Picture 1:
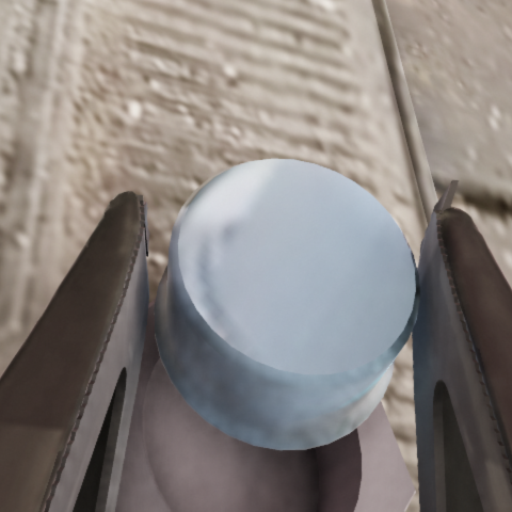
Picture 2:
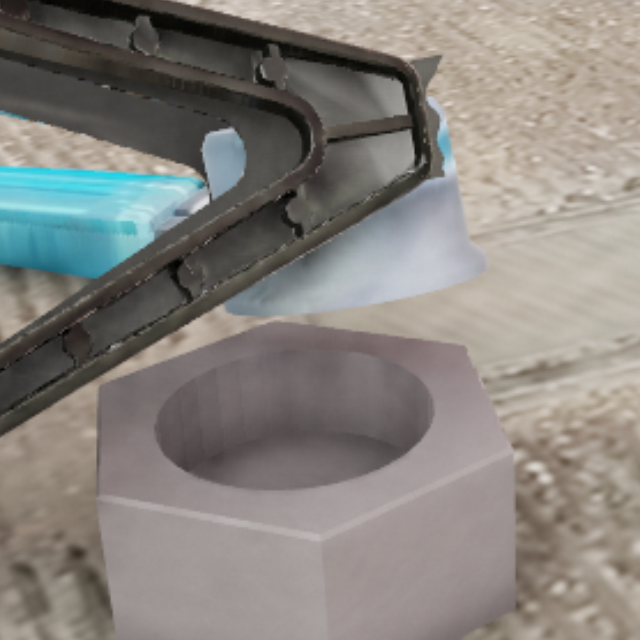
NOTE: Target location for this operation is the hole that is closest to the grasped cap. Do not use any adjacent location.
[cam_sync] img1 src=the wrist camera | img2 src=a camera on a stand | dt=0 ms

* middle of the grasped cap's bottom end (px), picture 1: [275, 325]
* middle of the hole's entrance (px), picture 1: [257, 433]
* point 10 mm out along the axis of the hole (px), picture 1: [291, 411]
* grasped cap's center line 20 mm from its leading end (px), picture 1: [307, 257]
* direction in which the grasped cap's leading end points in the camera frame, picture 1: [-0.19, 0.63, 0.76]
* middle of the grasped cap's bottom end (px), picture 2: [355, 286]
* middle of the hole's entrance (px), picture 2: [294, 413]
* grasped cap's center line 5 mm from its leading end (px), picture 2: [349, 246]
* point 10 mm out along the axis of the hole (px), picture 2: [288, 341]
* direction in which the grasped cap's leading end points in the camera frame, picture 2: [0.16, 0.97, 0.19]
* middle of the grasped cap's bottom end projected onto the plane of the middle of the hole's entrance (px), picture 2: [361, 384]
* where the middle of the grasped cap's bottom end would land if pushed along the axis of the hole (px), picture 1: [232, 359]

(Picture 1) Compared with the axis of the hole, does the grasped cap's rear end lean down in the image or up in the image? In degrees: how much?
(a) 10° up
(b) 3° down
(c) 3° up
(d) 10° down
a

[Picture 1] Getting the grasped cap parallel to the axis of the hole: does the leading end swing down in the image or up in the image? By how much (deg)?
up, 10°

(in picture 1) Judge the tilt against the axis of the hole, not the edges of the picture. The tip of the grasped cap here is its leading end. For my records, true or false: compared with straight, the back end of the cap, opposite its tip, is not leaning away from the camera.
True
